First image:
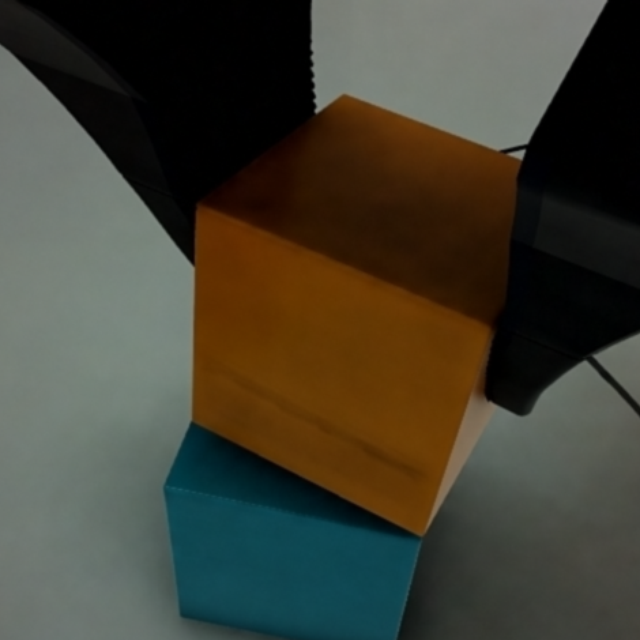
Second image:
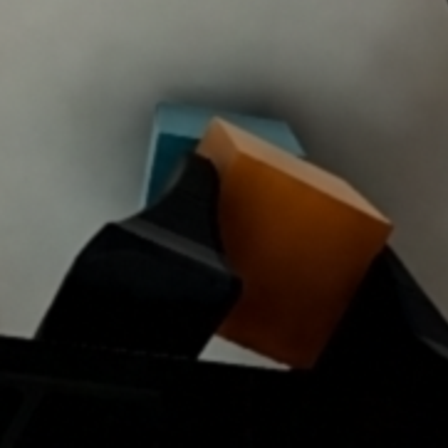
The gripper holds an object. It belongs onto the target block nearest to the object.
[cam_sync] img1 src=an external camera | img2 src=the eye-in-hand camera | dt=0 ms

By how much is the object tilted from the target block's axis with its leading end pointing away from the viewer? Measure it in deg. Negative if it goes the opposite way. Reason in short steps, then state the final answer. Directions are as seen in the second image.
If it were straight, the object would be seen about 21° from end-on
It's seen about 20° from end-on
Its rear end leans 21 - 20 = 1° toward the viewer, so its leading end points away from the viewer
Answer: 1
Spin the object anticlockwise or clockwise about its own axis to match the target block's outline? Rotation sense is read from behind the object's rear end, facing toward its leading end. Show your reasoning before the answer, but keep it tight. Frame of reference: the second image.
Across its leading end, its midline runs from (210, 278) to (281, 148)
Matched to the target block, that would run from (230, 284) to (260, 142)
So it's rolled about 17° clockwise
Answer: anticlockwise
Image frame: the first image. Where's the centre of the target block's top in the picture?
(318, 417)
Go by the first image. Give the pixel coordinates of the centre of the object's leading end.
(360, 401)
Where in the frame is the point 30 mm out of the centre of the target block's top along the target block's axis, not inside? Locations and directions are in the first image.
(329, 277)
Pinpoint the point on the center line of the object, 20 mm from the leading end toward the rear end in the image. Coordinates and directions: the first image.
(380, 307)
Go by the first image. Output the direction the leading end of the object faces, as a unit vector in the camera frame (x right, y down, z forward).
[-0.14, 0.71, 0.69]
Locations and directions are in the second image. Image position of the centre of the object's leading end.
(245, 214)
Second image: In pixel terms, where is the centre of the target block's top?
(219, 216)
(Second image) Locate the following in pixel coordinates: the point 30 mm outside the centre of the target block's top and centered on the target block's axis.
(227, 259)
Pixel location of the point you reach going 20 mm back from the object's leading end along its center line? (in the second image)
(258, 238)
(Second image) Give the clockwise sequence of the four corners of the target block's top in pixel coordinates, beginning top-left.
(157, 131), (309, 158), (275, 295), (131, 272)
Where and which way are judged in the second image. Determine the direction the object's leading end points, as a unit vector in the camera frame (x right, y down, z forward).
[-0.12, -0.27, 0.96]
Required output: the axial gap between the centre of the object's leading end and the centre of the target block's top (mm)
3.1
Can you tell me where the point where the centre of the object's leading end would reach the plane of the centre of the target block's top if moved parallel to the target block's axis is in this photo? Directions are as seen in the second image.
(244, 210)
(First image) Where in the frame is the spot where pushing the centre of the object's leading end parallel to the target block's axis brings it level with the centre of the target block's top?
(358, 413)
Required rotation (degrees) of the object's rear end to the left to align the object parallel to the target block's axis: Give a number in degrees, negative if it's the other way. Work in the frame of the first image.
3
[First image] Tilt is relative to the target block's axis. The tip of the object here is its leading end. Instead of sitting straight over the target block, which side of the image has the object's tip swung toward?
Left
